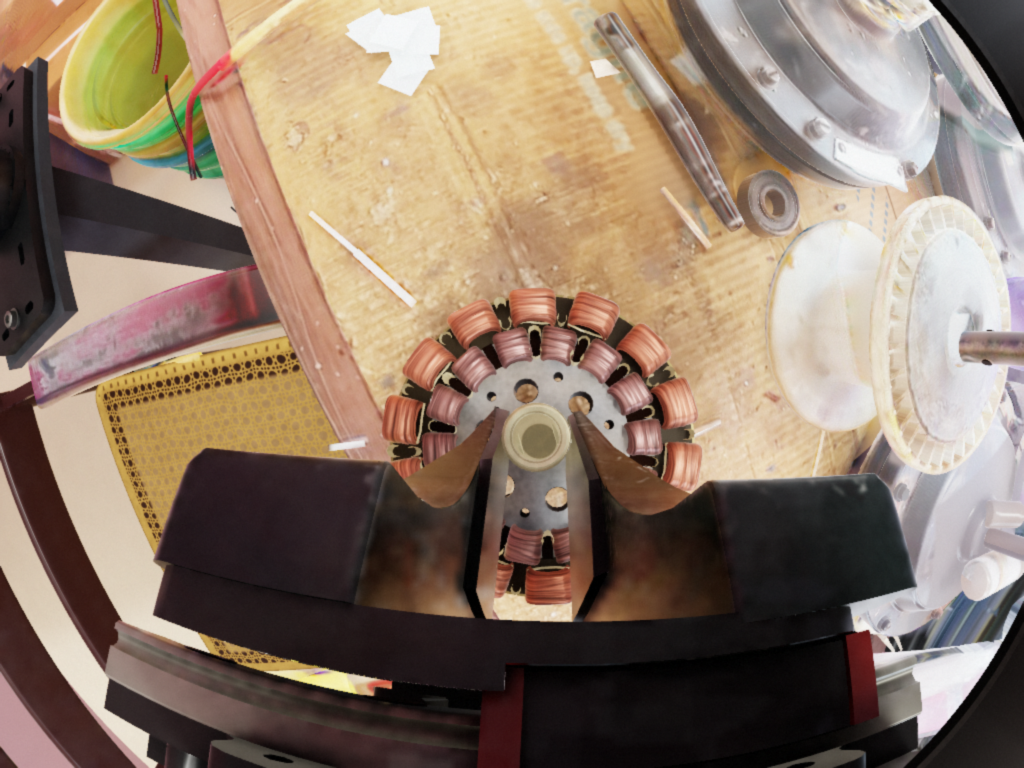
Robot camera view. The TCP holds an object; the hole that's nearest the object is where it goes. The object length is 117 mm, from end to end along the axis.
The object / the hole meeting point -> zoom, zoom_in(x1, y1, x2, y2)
zoom_in(884, 290, 1024, 430)
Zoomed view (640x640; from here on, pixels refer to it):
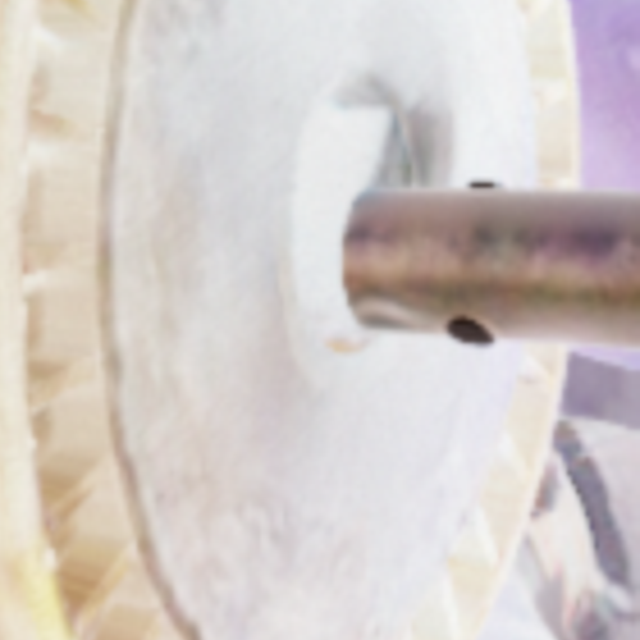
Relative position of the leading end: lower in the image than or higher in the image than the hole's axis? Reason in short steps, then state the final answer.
Leading end at [369, 259], hole at [356, 216]
Gap along the axis ≈ 3.5 mm
Pushed straight in, it lands at [342, 255]
Its miss has a component of 40.4 px down in the image
Scale that way ≈ 10.2 px/mm
Offset = 40.4 / 10.2 = 4.0 mm
Answer: lower
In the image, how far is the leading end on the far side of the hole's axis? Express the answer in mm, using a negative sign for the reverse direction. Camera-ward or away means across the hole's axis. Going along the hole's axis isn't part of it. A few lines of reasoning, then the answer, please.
Leading end at [369, 259], hole at [356, 216]
Gap along the axis ≈ 3.5 mm
Pushed straight in, it lands at [342, 255]
Its miss has a component of 11.3 px toward the camera
Scale that way ≈ 4.46 px/mm
Offset = 11.3 / 4.46 = 2.5 mm
Answer: -2.5
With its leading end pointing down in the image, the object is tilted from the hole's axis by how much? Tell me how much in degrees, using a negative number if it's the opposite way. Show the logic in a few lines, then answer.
Leading end at [369, 259]
20 mm back along its center line: [530, 265]
If it were straight, that would be at [527, 280]
The difference has a component of 15.5 px up in the image
At about 11.05 px/mm, that's 15.5 / 11.05 = 1.4 mm
Its tail end leans asin(1.4 / 20) = 4° that way, so its leading end points down in the image
Answer: 4
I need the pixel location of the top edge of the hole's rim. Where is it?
[361, 77]
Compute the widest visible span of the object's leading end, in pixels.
144 px
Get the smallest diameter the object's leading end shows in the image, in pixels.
57 px
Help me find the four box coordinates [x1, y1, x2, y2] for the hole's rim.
[292, 76, 414, 355]
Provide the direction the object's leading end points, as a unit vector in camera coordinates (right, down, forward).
[-0.11, -0.08, 0.99]
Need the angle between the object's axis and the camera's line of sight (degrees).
62°
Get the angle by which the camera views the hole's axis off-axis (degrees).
60°
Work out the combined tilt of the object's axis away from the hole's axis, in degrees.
5°
